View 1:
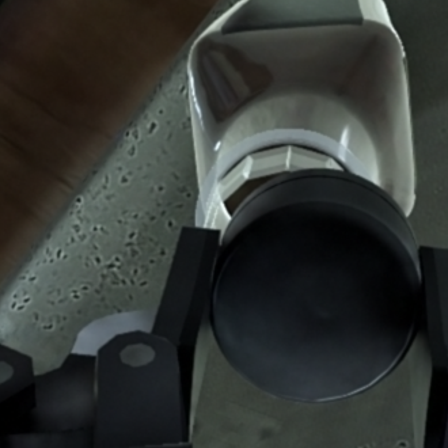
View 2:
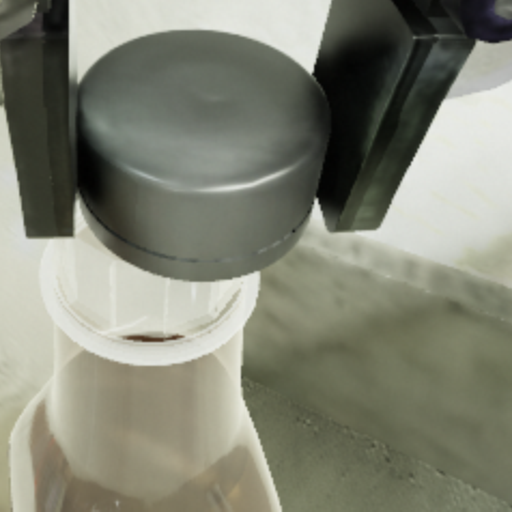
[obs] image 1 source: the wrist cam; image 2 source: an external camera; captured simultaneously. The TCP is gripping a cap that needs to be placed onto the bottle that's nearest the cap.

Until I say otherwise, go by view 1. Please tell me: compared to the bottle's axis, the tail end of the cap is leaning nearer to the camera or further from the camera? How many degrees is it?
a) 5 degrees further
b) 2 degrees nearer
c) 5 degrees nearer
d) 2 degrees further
a
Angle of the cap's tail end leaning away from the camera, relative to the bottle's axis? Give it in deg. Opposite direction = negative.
5
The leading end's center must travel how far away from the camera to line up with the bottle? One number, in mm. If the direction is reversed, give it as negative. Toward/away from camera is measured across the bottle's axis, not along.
-1
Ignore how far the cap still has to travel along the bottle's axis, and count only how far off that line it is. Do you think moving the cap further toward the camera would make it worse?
No
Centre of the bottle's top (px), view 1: (284, 248)
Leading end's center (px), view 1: (318, 263)
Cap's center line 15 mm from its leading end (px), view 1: (316, 300)
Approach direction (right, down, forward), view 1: [-0.01, -0.10, 0.99]
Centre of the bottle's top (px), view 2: (152, 194)
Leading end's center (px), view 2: (194, 182)
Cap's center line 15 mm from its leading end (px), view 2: (202, 110)
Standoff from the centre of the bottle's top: 3 mm
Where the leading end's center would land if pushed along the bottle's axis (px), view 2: (193, 198)
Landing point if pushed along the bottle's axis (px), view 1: (318, 257)
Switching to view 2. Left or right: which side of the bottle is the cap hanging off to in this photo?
right
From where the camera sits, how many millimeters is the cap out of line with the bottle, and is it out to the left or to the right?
7 mm, to the right
